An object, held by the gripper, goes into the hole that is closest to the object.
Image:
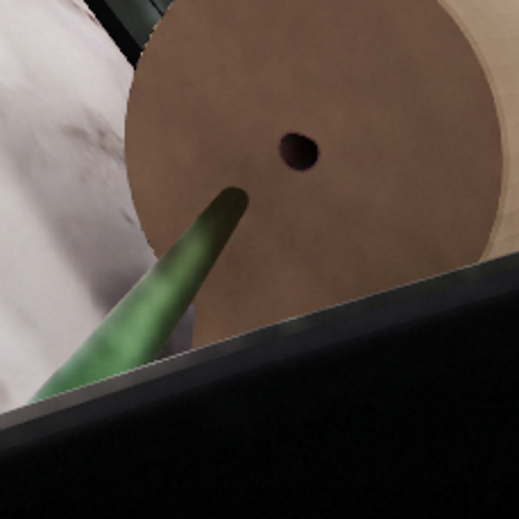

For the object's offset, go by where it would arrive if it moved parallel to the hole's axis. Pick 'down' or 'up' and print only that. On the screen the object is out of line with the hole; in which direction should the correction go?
up
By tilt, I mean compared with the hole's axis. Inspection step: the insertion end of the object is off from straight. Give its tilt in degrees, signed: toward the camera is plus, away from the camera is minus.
-13°
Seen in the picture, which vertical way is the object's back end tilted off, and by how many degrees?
Down, 15°
